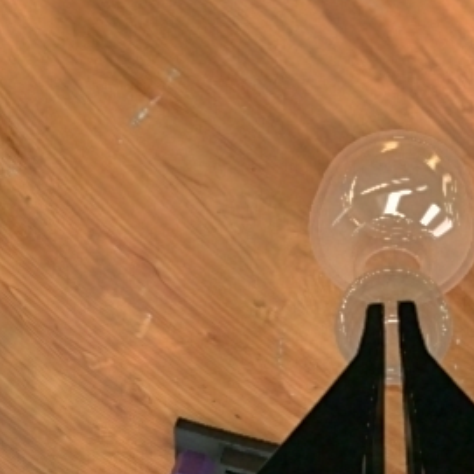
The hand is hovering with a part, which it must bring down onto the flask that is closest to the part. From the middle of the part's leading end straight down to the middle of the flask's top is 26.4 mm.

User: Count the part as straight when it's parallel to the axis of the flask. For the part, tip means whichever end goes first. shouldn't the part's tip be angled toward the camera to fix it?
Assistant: yes
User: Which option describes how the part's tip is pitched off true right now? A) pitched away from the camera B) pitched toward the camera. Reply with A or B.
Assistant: A
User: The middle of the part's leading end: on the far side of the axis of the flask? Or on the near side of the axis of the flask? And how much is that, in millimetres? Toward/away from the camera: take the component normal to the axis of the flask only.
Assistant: 0 mm
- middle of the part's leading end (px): [393, 319]
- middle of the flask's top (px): [392, 275]
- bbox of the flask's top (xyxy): [354, 243, 430, 305]
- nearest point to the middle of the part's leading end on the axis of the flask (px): [388, 320]
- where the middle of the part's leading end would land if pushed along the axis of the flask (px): [396, 275]
